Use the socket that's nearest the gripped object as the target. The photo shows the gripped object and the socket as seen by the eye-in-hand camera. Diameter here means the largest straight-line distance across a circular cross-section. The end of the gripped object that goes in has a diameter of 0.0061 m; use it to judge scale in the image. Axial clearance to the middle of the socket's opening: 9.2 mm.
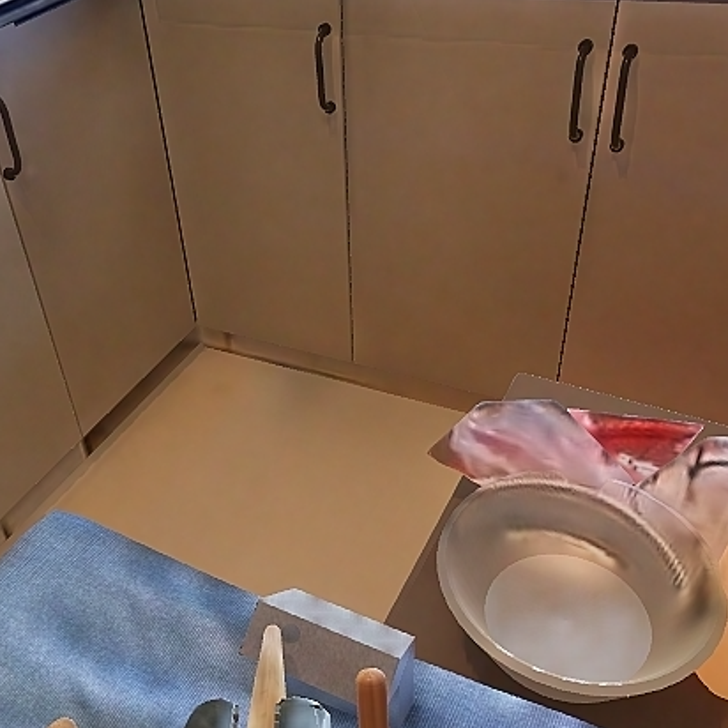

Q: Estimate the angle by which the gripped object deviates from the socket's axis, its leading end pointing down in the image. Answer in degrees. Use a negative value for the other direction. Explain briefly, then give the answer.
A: Leading end at [272, 633]
50 mm back along its center line: [271, 654]
If it were straight, that would be at [231, 653]
The difference has a component of 0.6 px down in the image
At about 3.61 px/mm, that's 0.6 / 3.61 = 0.2 mm
Its tail end leans asin(0.2 / 50) = 0° that way
=> 0
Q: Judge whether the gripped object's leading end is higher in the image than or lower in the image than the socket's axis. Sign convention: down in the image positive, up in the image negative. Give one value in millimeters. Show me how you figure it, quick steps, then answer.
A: Leading end at [272, 633], socket at [290, 633]
Gap along the axis ≈ 9.2 mm
Pushed straight in, it lands at [278, 630]
Its miss has a component of 3.3 px up in the image
Scale that way ≈ 2.92 px/mm
Offset = 3.3 / 2.92 = 1.1 mm
=> -1.1
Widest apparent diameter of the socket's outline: 20 px
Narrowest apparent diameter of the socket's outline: 19 px
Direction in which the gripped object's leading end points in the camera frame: [-0.01, 0.18, 0.98]
